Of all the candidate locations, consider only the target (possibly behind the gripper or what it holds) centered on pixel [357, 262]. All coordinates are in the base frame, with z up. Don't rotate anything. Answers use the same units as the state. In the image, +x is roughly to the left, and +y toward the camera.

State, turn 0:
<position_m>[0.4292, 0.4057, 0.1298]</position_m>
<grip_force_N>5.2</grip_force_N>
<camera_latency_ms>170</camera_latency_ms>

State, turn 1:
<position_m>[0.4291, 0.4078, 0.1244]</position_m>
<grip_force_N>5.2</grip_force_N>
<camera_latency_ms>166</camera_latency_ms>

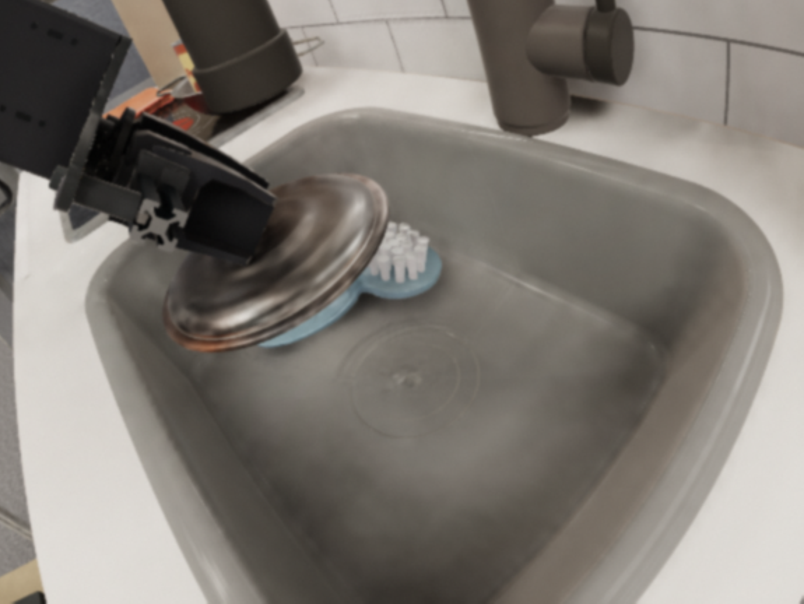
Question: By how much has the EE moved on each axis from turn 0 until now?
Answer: [-0.0001, 0.0021, -0.0054]
